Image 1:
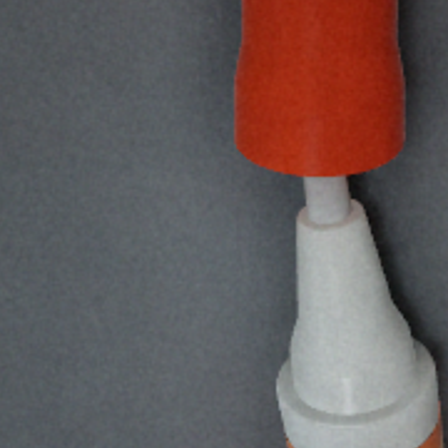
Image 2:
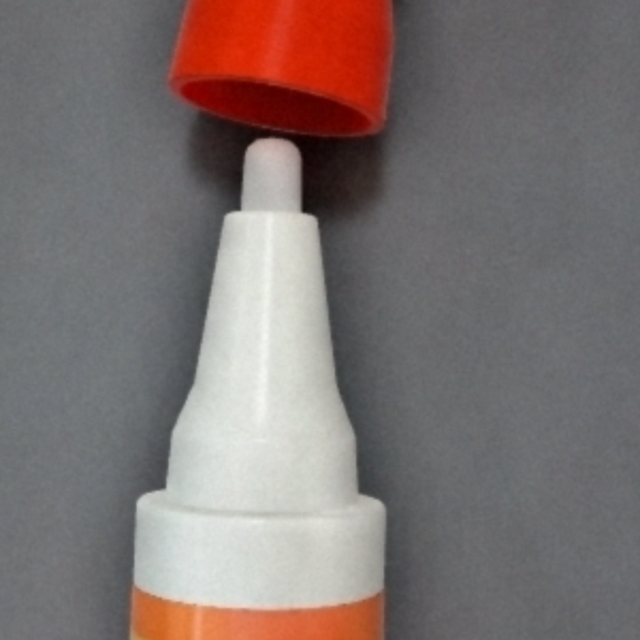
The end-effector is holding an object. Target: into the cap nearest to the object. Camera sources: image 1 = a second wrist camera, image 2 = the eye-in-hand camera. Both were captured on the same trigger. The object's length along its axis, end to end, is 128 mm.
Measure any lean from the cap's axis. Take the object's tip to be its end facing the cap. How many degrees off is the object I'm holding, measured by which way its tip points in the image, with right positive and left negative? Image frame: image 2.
-8.2°

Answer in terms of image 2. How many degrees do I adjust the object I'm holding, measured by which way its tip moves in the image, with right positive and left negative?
8.2°
